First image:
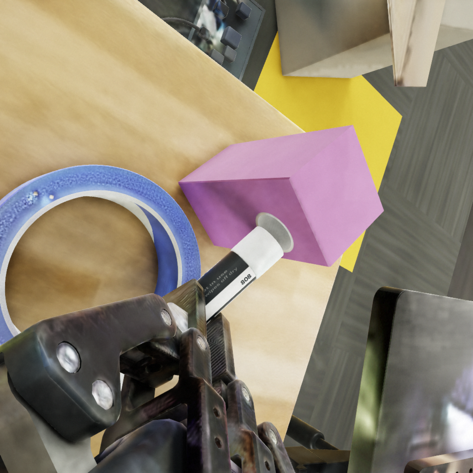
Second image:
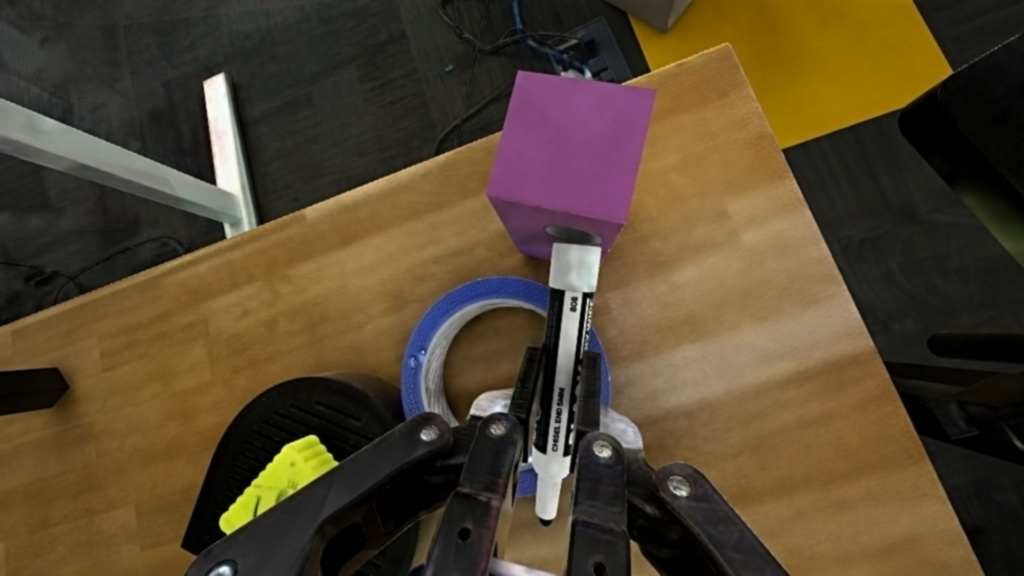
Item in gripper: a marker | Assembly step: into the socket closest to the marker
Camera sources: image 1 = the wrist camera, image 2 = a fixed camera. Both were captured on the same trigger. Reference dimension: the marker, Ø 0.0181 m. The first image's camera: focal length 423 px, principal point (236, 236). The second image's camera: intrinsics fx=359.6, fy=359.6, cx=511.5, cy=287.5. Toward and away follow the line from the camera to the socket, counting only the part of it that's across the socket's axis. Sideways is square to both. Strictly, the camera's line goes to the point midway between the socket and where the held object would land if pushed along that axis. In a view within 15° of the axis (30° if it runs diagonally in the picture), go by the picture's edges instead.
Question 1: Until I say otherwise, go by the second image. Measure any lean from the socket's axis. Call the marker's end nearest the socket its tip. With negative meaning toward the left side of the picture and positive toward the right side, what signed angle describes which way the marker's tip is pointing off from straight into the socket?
-7°
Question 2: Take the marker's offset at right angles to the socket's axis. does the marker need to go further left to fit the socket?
yes
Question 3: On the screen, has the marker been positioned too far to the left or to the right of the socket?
It has been positioned too far to the right.
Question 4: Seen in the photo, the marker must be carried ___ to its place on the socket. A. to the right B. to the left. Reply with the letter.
B
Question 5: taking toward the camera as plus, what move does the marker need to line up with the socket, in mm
+1.7 mm
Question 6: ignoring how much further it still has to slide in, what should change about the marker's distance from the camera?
make it closer
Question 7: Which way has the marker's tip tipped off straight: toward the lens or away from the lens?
Toward the lens, by 12°.
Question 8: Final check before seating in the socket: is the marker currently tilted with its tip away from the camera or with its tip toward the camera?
It is tilted with its tip 12° toward the camera.
